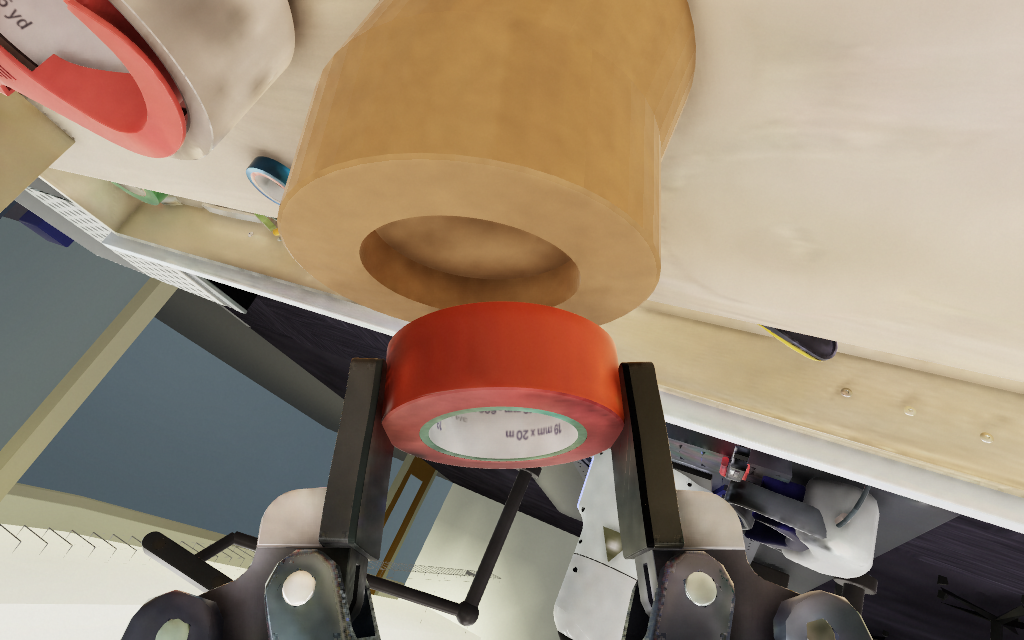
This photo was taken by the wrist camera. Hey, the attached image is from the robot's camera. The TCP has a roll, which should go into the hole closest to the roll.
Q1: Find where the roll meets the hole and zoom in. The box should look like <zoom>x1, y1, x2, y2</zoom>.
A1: <zoom>260, 0, 800, 540</zoom>
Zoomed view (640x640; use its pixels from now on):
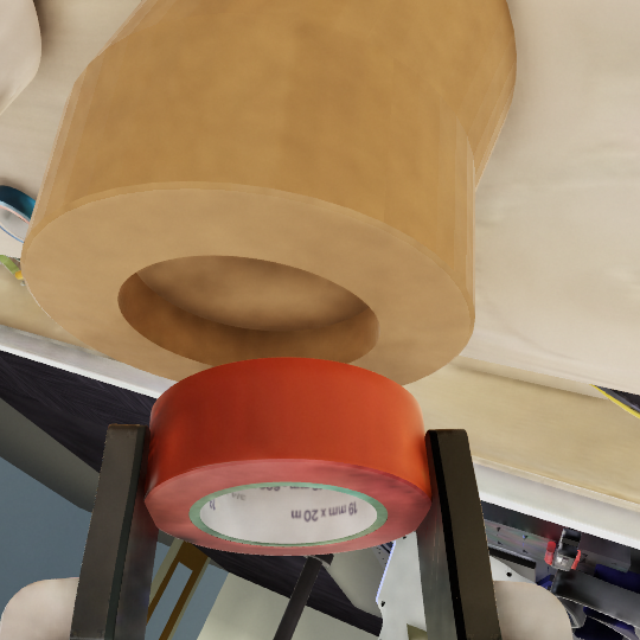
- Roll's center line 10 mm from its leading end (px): x=287, y=472
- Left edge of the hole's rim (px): x=119, y=308
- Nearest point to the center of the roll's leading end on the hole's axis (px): x=236, y=417
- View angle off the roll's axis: 63.7°
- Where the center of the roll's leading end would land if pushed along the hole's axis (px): x=297, y=334
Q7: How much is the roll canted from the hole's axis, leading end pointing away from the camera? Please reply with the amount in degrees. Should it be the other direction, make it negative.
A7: 9.9
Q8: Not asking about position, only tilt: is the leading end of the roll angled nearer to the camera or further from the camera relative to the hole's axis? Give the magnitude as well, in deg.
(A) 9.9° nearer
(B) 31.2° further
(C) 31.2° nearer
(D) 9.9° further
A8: D
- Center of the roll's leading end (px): x=287, y=425
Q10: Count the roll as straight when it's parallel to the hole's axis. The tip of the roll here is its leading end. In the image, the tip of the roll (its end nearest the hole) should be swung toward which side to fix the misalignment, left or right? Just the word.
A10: right
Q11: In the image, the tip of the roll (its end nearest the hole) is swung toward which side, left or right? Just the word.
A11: left
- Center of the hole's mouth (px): x=249, y=325
